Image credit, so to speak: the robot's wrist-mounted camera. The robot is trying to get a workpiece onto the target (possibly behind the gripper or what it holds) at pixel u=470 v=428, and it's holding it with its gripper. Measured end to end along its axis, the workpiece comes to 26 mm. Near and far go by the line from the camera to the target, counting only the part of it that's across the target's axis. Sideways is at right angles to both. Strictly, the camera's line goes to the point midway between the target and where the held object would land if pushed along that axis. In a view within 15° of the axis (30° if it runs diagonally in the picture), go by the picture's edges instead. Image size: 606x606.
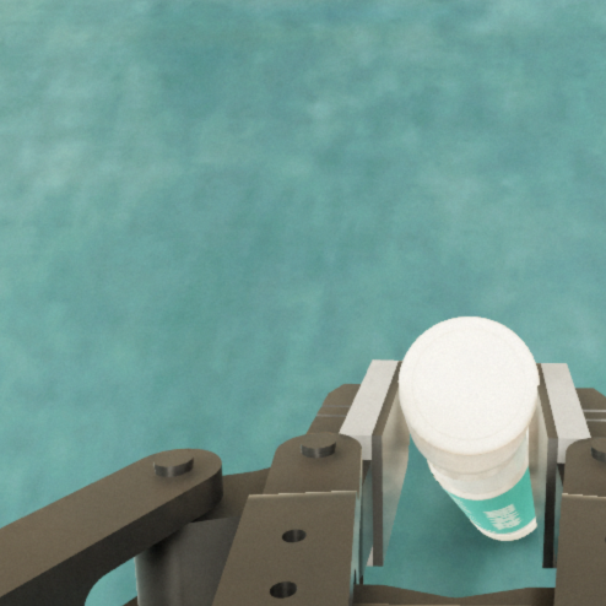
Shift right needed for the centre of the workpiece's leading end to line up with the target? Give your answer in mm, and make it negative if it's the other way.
-1.1

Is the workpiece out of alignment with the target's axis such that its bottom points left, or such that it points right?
left

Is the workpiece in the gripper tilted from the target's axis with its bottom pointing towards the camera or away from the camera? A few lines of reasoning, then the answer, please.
Bottom at [468, 412]
20 mm back along its center line: [468, 390]
If it were straight, that would be at [452, 382]
The difference has a component of 14.1 px towards the camera
At about 5.14 px/mm, that's 14.1 / 5.14 = 2.7 mm
Its back end leans asin(2.7 / 20) = 8° that way, so its bottom points away from the camera
So: away
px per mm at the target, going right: 4.8
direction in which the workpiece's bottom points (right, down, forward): [-0.03, 0.38, 0.93]
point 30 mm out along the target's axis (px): [447, 384]
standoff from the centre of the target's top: 5.0 mm
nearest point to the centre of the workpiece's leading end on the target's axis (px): [467, 422]
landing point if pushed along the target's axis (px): [471, 419]
